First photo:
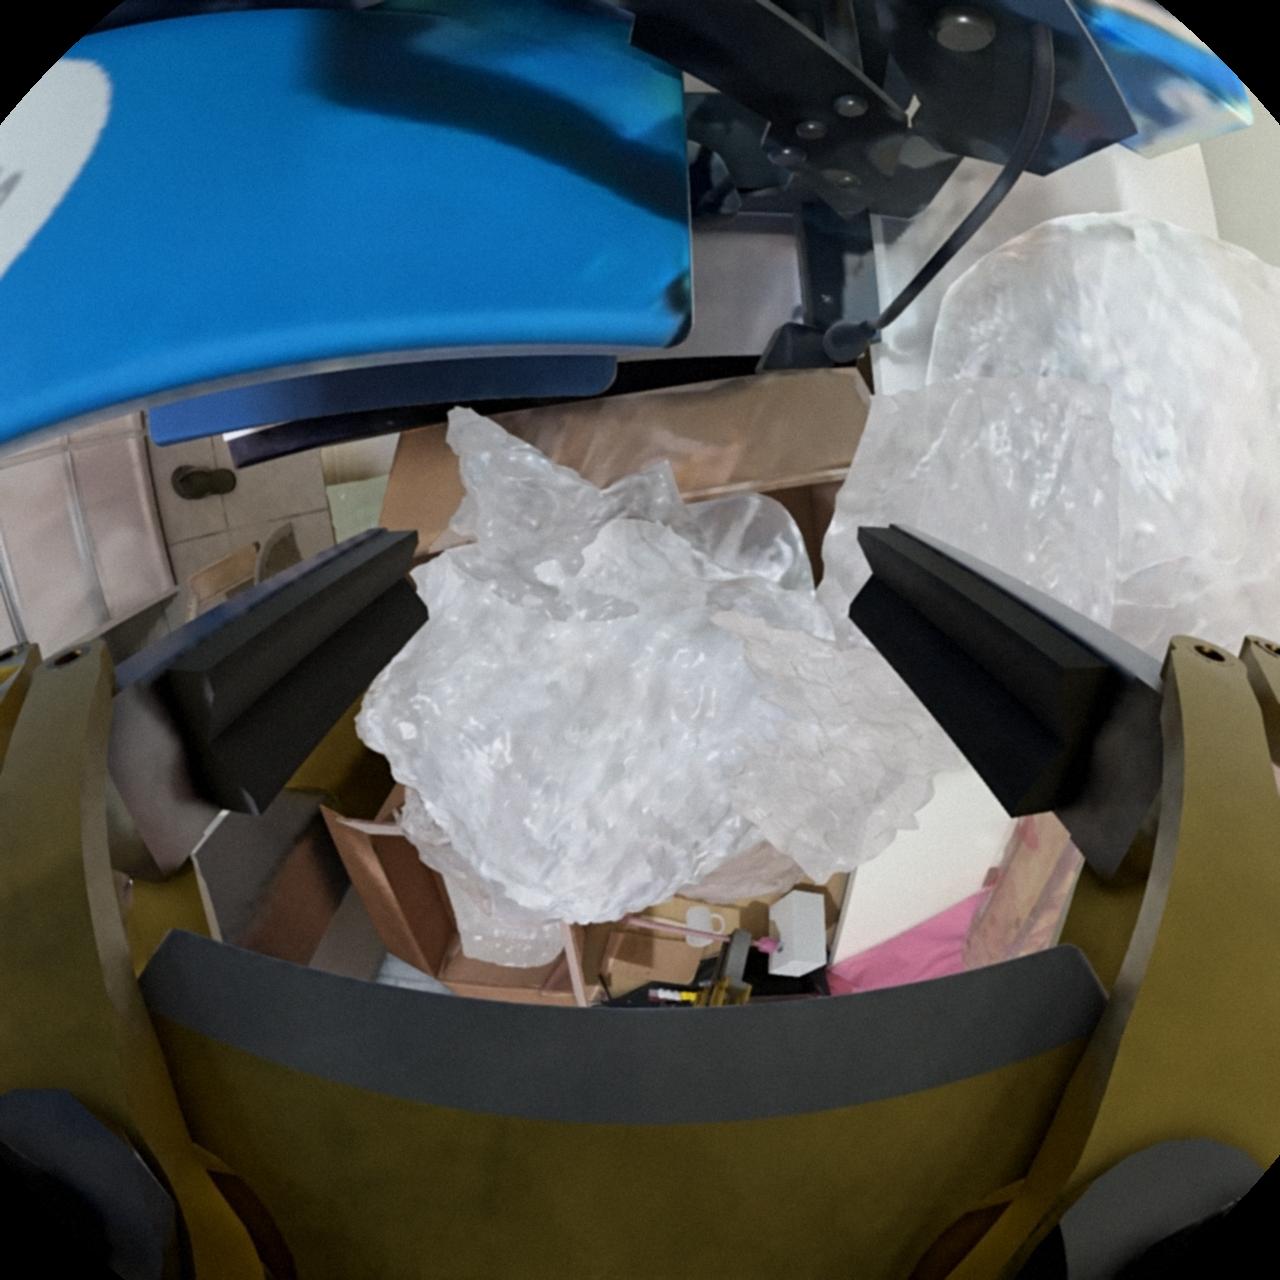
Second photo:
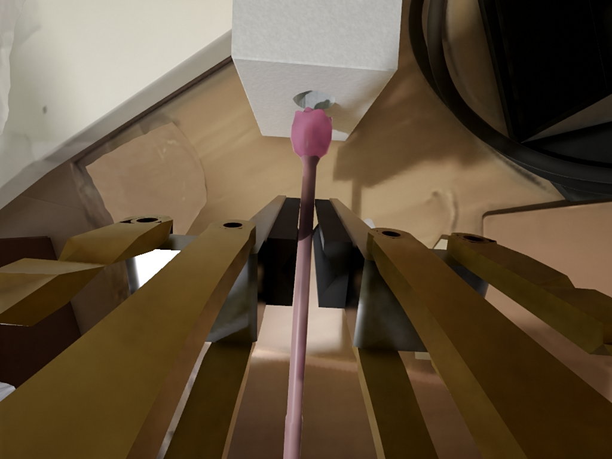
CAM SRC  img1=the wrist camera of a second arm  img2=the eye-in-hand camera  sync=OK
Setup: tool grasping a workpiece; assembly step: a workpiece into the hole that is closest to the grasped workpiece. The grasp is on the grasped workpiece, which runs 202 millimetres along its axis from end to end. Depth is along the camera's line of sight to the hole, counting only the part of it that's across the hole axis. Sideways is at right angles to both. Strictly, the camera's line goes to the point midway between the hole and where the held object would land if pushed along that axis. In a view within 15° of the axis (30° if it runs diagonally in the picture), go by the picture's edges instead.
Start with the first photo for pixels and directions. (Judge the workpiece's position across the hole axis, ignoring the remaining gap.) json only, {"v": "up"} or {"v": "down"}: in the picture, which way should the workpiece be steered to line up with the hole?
{"v": "up"}

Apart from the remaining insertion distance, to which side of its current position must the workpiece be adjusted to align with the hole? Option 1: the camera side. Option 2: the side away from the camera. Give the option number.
2

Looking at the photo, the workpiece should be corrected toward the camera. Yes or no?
No
